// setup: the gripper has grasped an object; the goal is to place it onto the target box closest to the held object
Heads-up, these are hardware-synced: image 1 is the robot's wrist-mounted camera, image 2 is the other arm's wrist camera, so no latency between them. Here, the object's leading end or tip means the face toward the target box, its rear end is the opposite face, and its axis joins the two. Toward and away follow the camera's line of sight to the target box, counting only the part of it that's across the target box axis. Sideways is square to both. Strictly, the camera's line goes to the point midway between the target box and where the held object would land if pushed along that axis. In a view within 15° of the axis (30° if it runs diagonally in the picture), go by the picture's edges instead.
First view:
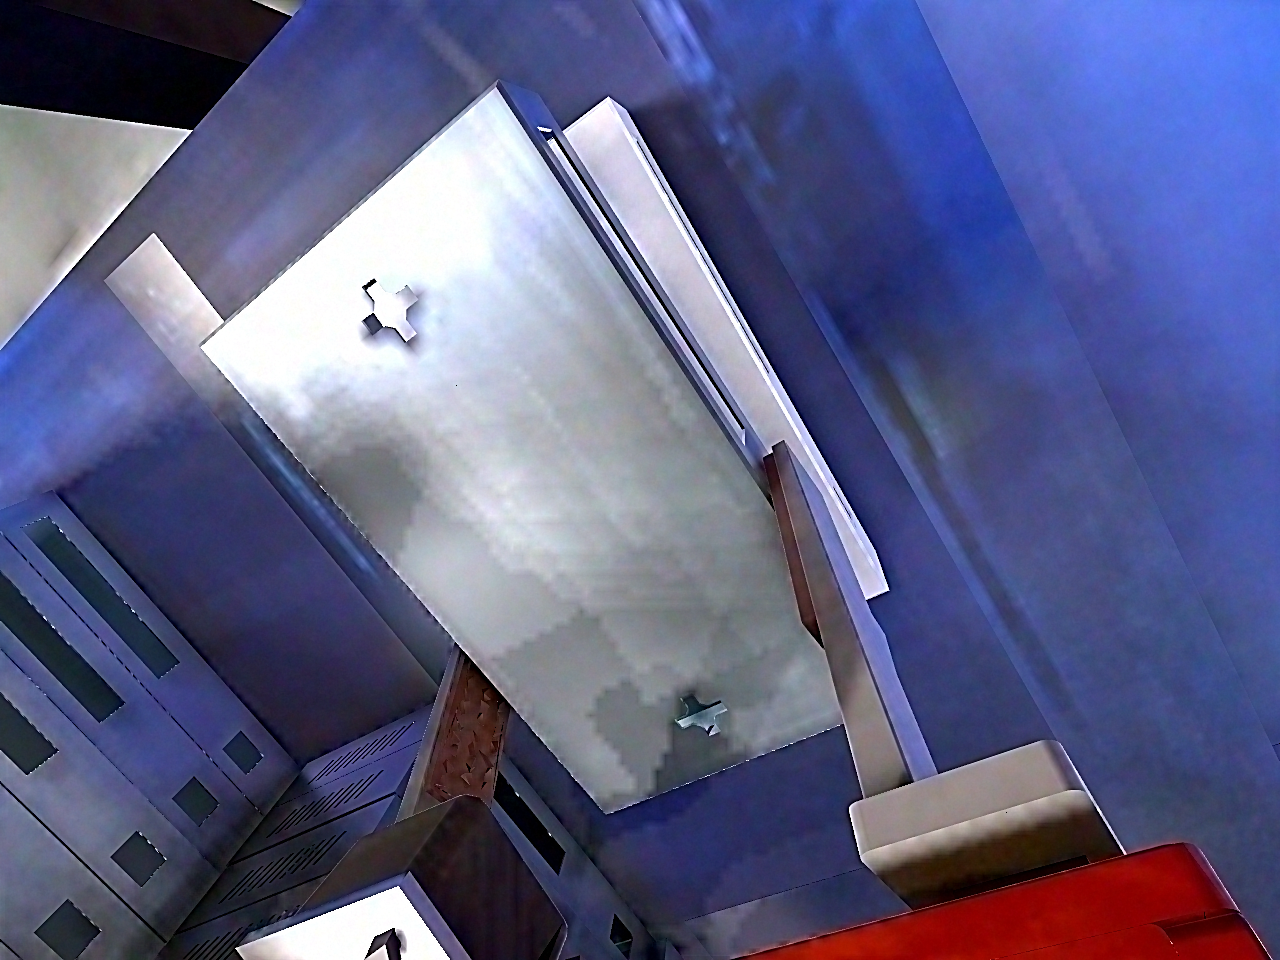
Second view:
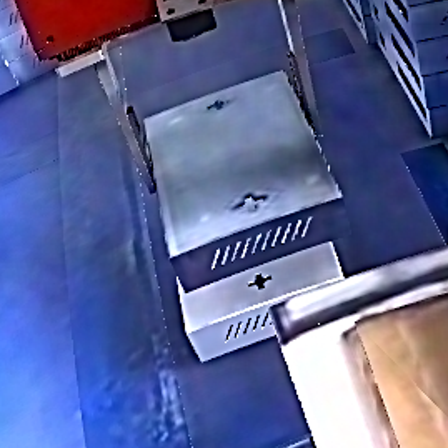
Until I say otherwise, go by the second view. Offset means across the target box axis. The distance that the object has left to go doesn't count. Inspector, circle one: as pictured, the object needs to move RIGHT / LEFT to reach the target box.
Left
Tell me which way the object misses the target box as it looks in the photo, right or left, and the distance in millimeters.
Right, 7 millimeters
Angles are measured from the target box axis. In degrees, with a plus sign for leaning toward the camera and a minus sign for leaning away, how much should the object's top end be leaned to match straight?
+2.4°
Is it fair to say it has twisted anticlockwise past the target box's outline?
Yes
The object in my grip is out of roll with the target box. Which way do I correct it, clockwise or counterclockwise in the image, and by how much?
Clockwise, by 1.8°.
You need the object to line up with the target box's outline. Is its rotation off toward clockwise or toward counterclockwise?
It's off toward counterclockwise.
